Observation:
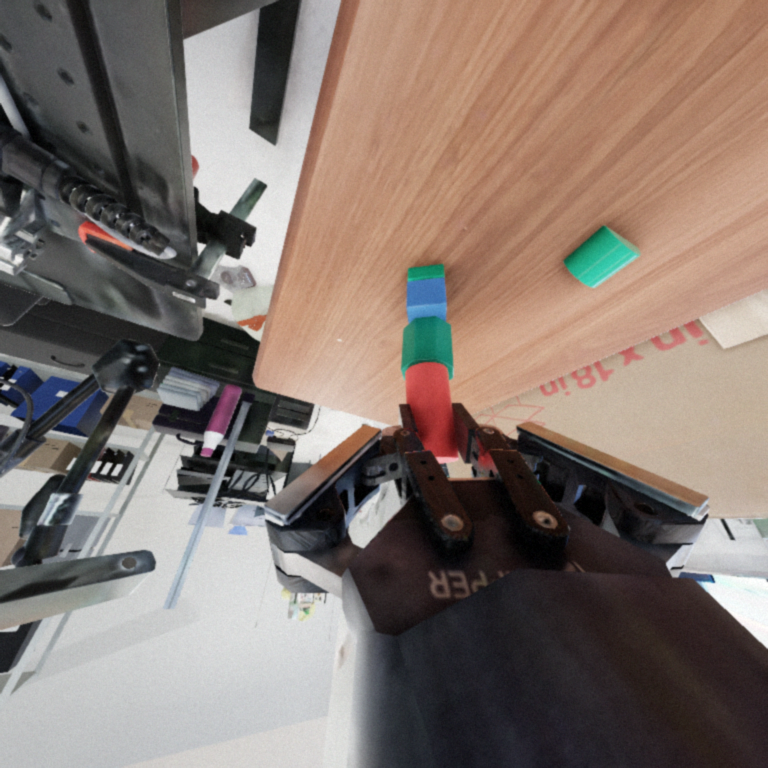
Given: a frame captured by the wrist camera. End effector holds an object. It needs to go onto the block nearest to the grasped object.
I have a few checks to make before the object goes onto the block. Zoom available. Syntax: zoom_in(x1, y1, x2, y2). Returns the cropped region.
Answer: zoom_in(320, 320, 490, 490)
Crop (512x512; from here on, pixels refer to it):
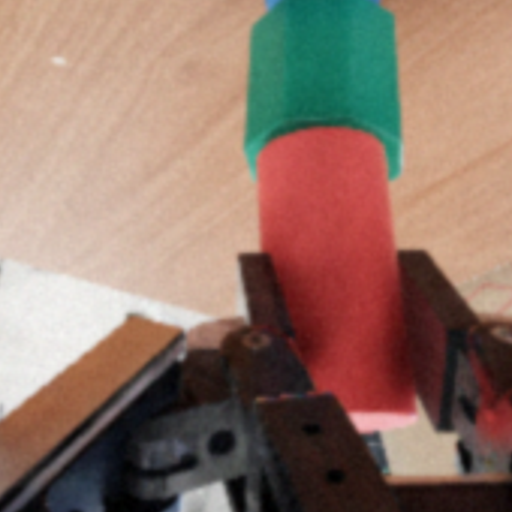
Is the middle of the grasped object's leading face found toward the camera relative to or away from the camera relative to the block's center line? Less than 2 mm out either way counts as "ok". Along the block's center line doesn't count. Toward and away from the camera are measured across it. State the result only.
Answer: toward
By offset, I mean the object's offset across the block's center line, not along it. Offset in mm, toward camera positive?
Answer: 8 mm
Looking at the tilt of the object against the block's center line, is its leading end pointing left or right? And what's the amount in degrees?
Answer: left, 3°
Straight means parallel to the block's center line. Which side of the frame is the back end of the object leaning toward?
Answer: Right
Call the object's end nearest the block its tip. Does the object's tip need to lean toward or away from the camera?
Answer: It needs to lean away from the camera.
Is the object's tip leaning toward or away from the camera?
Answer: It's leaning toward the camera.
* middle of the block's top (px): [323, 164]
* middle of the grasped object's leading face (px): [319, 156]
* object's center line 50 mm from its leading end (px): [338, 371]
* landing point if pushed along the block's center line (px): [319, 145]
